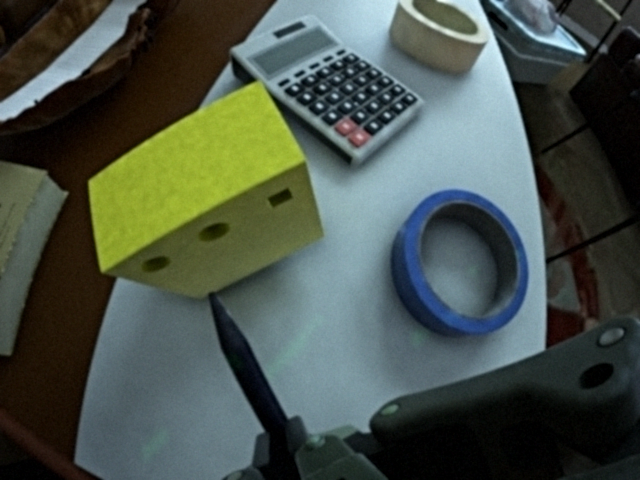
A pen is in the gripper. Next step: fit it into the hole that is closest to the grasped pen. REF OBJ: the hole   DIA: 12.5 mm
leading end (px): [210, 292]
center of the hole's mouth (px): [214, 232]
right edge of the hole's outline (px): [230, 226]
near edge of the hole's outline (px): [212, 224]
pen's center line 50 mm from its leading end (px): [272, 418]
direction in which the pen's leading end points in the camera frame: [-0.40, -0.91, 0.05]
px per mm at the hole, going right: 2.8
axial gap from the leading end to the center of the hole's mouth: 19.3 mm
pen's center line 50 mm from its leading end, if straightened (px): [273, 429]
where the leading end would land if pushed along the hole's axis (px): [192, 243]
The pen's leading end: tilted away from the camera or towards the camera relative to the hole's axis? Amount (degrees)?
towards, 14°
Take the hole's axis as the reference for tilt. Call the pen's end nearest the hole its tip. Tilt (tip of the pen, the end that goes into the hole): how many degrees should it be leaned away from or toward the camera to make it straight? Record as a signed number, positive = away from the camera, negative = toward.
14°
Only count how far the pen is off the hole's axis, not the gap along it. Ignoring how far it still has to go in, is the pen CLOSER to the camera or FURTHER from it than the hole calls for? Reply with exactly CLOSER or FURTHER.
FURTHER
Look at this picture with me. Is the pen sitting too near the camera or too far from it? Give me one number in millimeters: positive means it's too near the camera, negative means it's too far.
-2.6 mm
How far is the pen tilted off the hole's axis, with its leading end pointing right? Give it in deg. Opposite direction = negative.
-1
